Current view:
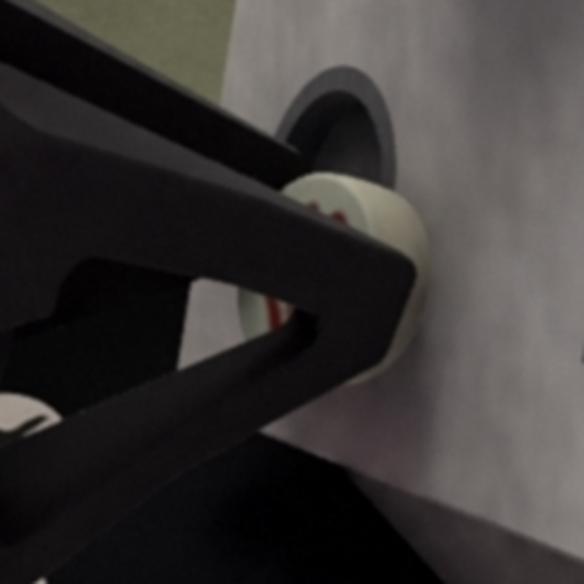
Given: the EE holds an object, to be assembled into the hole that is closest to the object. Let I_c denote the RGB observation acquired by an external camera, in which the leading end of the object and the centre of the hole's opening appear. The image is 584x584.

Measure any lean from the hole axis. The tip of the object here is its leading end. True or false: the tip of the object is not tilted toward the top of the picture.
True
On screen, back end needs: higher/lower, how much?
Lower, 5.1°
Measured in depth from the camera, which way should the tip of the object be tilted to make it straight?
Toward the camera
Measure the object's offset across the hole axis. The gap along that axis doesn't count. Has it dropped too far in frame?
Yes
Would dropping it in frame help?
No
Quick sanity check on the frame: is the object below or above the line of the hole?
Below
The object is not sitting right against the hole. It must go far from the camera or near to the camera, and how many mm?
Far from the camera, by 18.6 mm.
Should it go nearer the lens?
No
